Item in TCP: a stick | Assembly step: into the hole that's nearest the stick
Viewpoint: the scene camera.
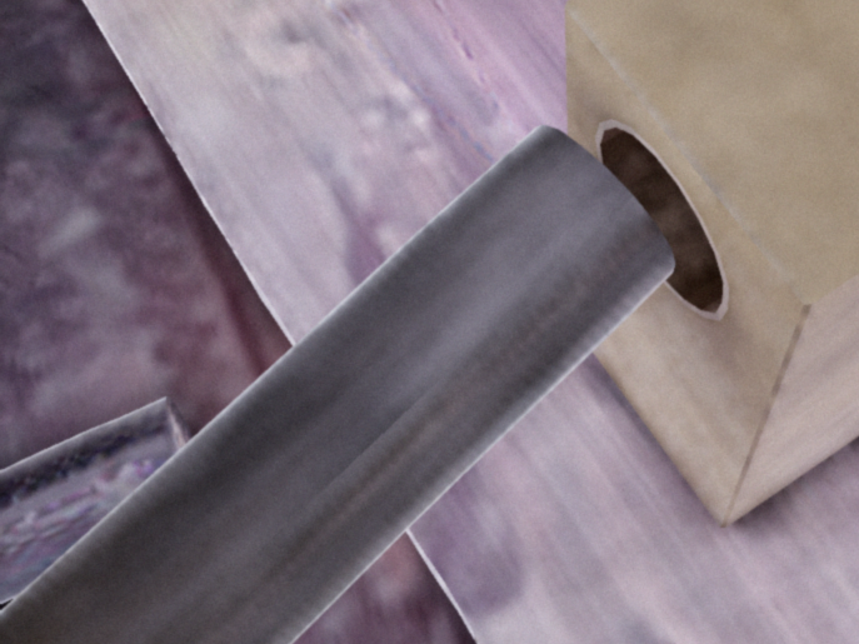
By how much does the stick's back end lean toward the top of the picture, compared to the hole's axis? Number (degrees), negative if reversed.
-13
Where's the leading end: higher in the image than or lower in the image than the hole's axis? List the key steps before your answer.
Leading end at [604, 200], hole at [659, 221]
Gap along the axis ≈ 5.2 mm
Pushed straight in, it lands at [641, 178]
Its miss has a component of 46.1 px toward the top of the picture
Scale that way ≈ 8.52 px/mm
Offset = 46.1 / 8.52 = 5.4 mm
Answer: higher
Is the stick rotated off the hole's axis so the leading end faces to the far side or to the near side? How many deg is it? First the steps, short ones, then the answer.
If it were straight, the stick would be seen about 74° from end-on
It's seen about 77° from end-on
Its back end leans 77 - 74 = 3° to the far side, so its leading end points to the near side
Answer: 3 deg to the near side
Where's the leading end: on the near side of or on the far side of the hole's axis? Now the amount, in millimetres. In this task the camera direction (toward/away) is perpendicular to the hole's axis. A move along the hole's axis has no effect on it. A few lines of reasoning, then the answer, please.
Leading end at [604, 200], hole at [659, 221]
Gap along the axis ≈ 5.2 mm
Pushed straight in, it lands at [641, 178]
Its miss has a component of 5.5 px to the near side
Scale that way ≈ 2.62 px/mm
Offset = 5.5 / 2.62 = 2.1 mm
Answer: 2.1 mm to the near side
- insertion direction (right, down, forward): [0.82, -0.49, 0.29]
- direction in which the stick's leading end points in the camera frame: [0.70, -0.67, 0.23]
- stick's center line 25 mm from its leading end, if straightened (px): [415, 310]
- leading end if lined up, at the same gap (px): [623, 242]
